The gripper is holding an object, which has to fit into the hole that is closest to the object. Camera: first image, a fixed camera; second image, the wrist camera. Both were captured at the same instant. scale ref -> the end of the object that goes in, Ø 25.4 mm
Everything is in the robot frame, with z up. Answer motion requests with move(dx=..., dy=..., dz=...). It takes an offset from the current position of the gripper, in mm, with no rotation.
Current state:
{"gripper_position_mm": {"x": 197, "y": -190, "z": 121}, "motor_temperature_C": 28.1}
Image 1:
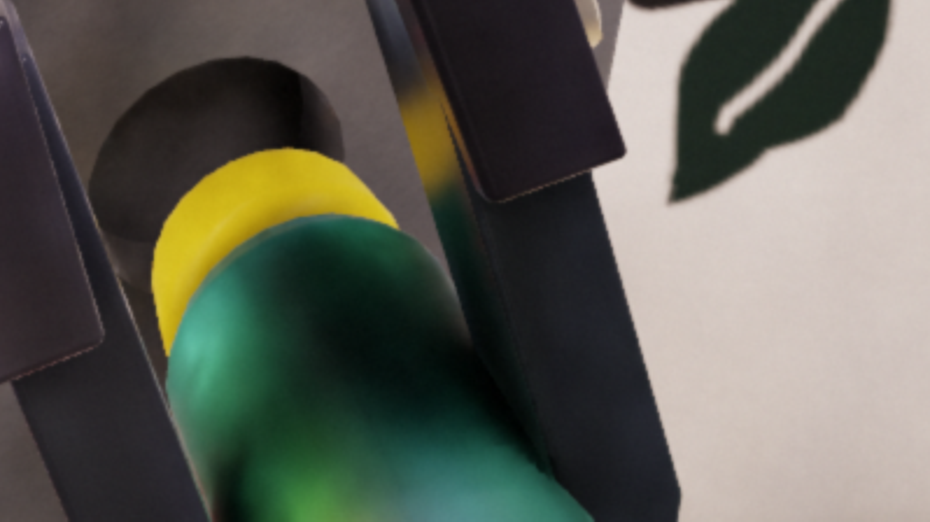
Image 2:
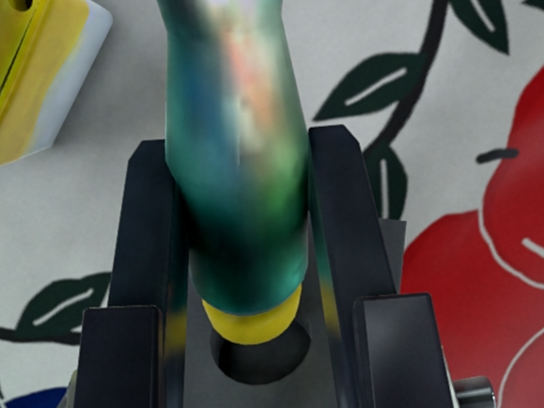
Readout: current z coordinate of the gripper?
121
